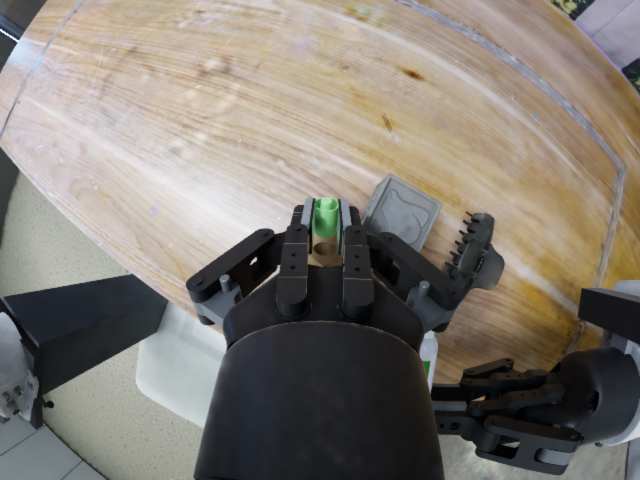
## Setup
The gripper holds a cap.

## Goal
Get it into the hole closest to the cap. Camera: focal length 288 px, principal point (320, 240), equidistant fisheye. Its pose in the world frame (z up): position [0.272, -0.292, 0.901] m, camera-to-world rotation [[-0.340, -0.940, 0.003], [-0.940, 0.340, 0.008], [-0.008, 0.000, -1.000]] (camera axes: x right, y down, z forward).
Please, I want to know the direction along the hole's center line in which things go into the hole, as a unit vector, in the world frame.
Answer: [-0.76, 0.32, -0.56]

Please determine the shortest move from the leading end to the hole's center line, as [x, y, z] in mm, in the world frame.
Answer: [0.7, -0.6, -1.3]

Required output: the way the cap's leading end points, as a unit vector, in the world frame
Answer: [-0.69, 0.28, -0.67]

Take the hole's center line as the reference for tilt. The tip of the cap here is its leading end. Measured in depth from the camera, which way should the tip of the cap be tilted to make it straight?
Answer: Toward the camera

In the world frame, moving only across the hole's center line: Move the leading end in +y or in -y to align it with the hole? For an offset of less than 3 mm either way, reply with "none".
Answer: none
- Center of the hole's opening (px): (324, 248)
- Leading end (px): (325, 231)
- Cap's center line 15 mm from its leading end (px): (326, 214)
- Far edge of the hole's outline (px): (325, 242)
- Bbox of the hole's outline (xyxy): [313, 242, 336, 255]
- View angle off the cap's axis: 50 deg
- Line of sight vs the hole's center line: 54 deg
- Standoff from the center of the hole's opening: 16.8 mm
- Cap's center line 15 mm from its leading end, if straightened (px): (326, 213)
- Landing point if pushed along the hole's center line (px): (324, 249)
